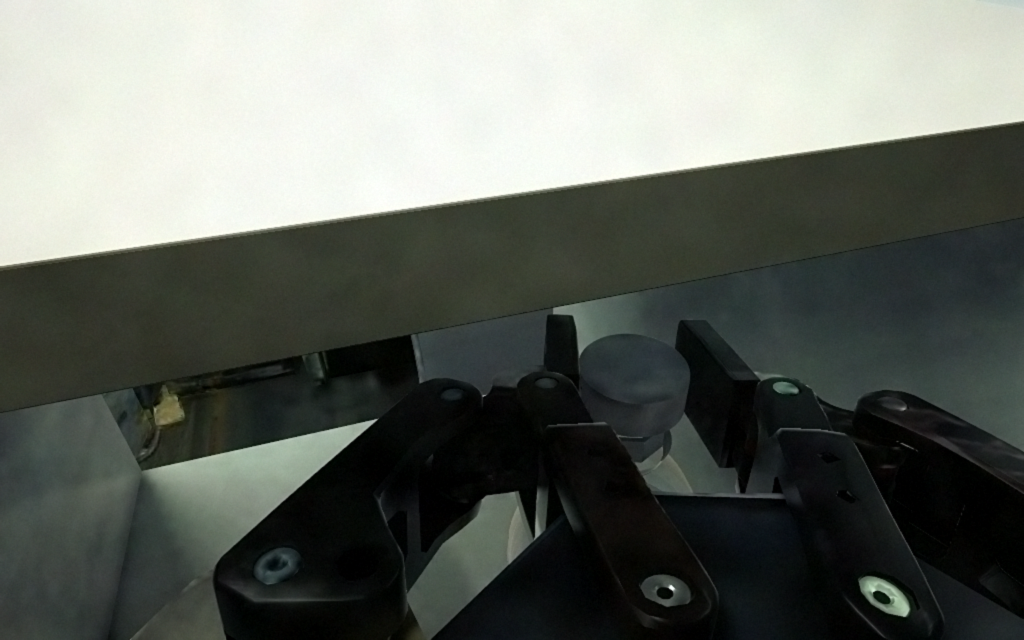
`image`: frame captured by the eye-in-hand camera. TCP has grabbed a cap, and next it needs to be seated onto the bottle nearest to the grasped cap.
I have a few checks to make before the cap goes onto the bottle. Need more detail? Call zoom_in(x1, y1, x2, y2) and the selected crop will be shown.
zoom_in(510, 330, 700, 520)
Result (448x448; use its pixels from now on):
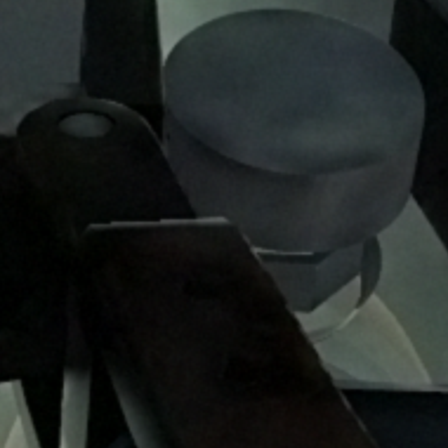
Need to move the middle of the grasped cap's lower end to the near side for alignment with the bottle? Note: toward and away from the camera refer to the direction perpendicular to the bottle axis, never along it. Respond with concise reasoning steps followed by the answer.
Leading end at (281, 162), bottle at (270, 195)
Gap along the axis ≈ 9.0 mm
Pushed straight on, it lands at (273, 221)
Its miss has a component of 25.2 px to the near side
Scale that way ≈ 6.09 px/mm
Offset = 25.2 / 6.09 = 4.1 mm
So: no
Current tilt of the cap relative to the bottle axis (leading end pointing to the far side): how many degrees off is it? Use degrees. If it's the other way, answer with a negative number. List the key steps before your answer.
Leading end at (281, 162)
10 mm back along its center line: (291, 92)
If it were straight, that would be at (290, 92)
The difference has a component of 0.2 px to the far side
At about 5.98 px/mm, that's 0.2 / 5.98 = 0.0 mm
Its rear end leans asin(0.0 / 10) = 0° that way
So: 0
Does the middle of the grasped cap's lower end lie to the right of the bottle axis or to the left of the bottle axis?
right
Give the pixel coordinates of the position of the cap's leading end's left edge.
(155, 143)
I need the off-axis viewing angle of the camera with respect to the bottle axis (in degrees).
47 degrees
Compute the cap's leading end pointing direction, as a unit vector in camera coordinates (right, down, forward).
[0.01, 0.82, 0.58]
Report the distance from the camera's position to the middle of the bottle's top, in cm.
17.5 cm
